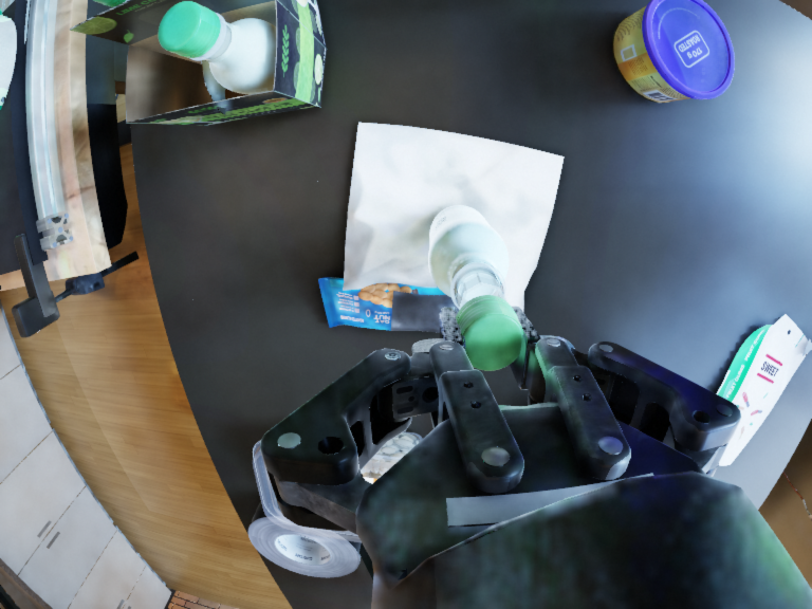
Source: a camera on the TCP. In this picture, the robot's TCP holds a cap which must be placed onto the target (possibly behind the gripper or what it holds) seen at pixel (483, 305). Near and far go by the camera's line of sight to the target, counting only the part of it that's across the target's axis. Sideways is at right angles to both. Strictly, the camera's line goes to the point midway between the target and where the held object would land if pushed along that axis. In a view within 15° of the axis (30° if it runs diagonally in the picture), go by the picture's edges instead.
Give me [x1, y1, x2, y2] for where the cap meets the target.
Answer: [430, 240, 560, 370]
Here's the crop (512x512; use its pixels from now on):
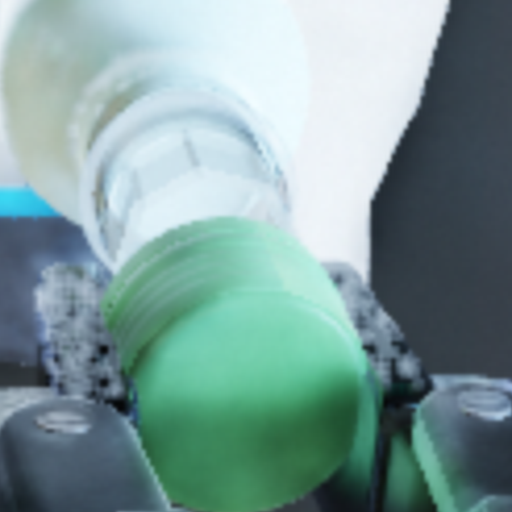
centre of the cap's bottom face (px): [216, 329]
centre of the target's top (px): [208, 257]
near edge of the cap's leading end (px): [183, 222]
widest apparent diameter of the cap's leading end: 245 px
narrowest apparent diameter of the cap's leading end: 215 px
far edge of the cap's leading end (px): [246, 429]
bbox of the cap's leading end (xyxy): [95, 215, 334, 435]
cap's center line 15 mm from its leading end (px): [243, 398]
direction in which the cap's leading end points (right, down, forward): [0.01, -0.40, 0.92]
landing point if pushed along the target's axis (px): [209, 305]
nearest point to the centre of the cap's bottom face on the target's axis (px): [215, 280]
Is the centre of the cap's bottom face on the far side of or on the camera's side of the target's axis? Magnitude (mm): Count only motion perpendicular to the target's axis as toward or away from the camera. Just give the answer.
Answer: far side, 5.4 mm
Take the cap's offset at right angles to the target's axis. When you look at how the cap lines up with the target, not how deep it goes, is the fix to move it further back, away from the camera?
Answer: No
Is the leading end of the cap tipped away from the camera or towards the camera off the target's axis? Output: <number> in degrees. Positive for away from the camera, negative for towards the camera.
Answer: -3
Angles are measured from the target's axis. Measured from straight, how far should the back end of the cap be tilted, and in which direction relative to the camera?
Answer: 3°, toward the camera
